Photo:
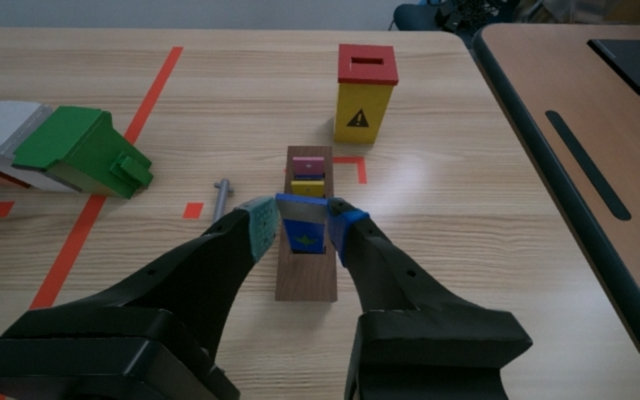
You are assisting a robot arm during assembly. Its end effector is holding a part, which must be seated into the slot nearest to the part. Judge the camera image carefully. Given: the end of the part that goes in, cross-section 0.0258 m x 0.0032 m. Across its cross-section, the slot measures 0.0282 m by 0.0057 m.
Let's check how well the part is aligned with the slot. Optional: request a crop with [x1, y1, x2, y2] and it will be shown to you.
[260, 170, 360, 270]
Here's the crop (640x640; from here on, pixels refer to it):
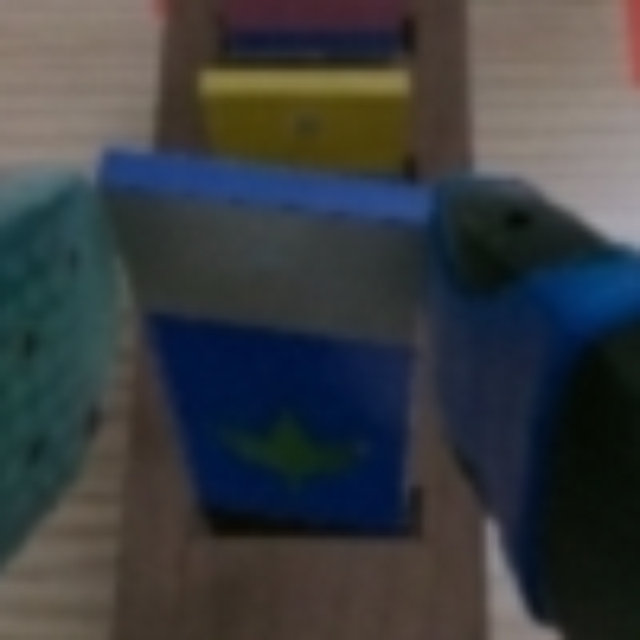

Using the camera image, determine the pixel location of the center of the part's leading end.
[301, 507]

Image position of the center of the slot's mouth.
[303, 514]

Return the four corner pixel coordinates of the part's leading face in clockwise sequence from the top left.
[202, 480], [406, 509], [402, 534], [196, 504]

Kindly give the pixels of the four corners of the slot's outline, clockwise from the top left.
[190, 489], [418, 489], [418, 540], [187, 540]

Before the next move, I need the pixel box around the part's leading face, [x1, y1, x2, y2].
[196, 480, 406, 534]

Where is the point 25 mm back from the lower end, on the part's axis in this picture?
[292, 431]

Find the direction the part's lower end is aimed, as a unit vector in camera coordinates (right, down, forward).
[-0.01, 0.52, 0.85]

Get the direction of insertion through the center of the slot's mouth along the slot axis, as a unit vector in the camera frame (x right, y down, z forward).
[-0.01, 0.45, 0.89]

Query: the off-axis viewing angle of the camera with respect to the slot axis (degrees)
14°

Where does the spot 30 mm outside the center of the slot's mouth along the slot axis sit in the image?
[292, 446]

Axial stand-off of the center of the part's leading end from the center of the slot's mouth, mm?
Unclear from nearly end-on: about 0 to 14 mm. A side view would help.

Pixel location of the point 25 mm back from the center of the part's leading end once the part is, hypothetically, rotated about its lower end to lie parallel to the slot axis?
[291, 449]

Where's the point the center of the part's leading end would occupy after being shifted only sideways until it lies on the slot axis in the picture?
[302, 509]

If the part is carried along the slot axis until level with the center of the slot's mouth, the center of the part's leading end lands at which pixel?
[302, 512]

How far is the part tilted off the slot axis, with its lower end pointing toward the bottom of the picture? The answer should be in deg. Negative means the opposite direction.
+5

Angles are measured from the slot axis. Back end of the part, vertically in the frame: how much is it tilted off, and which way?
5°, up

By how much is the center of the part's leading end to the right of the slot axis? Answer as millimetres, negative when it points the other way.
0

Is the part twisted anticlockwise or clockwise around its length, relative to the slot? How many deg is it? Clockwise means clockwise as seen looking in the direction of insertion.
clockwise, 8°

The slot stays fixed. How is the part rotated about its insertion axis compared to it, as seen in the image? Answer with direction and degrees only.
clockwise 8 degrees

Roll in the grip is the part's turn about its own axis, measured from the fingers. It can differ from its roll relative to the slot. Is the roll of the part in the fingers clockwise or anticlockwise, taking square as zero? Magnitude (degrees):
clockwise, 8°

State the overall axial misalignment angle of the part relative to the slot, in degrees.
5°
